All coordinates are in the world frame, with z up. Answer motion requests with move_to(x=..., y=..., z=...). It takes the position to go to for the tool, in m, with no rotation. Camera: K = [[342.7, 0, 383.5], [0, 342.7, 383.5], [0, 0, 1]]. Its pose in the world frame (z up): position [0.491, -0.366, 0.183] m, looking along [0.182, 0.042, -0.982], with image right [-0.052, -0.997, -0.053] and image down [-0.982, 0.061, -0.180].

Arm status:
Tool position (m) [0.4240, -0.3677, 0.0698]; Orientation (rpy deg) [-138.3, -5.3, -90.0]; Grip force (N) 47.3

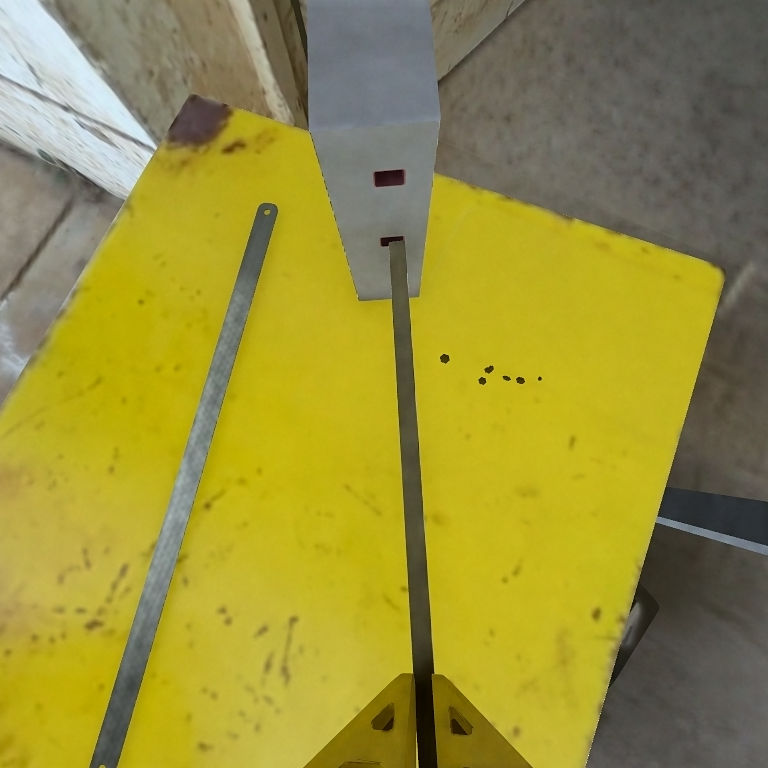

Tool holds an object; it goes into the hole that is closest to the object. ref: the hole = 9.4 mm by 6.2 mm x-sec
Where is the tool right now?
[0.4240, -0.3677, 0.0698]
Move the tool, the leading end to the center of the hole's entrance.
move_to(x=0.4311, y=-0.3660, z=0.0601)
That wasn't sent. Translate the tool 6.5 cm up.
move_to(x=0.4240, y=-0.3677, z=0.1348)
